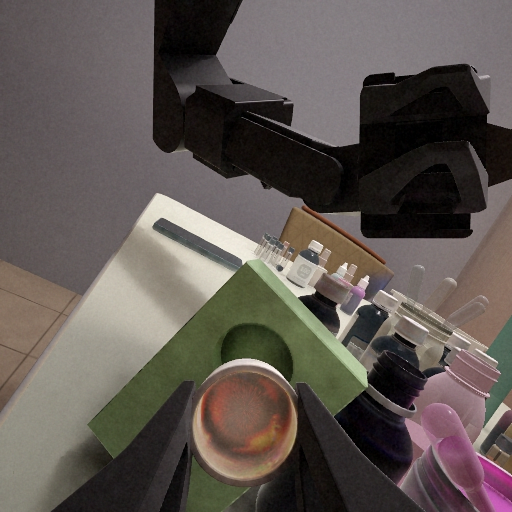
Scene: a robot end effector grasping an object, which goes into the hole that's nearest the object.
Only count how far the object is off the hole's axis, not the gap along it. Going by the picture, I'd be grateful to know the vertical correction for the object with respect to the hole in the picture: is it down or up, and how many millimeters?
Up, 2.1 mm
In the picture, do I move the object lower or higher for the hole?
Move it higher in the picture.
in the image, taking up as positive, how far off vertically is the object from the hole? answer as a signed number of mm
-2.1 mm
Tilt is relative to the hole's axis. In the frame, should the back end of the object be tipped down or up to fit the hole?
down
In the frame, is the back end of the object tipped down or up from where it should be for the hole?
up
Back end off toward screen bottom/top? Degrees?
Toward screen top, 7°
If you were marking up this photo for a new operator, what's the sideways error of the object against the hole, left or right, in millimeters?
Right, 6.9 mm
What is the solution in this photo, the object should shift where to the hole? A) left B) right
A
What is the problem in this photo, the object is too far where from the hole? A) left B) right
B
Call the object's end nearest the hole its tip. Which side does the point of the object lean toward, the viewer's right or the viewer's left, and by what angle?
The viewer's left, 15°
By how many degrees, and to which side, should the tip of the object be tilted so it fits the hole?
15° to the right
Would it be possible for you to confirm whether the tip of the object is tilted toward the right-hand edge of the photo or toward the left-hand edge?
It is tilted toward the left-hand edge.
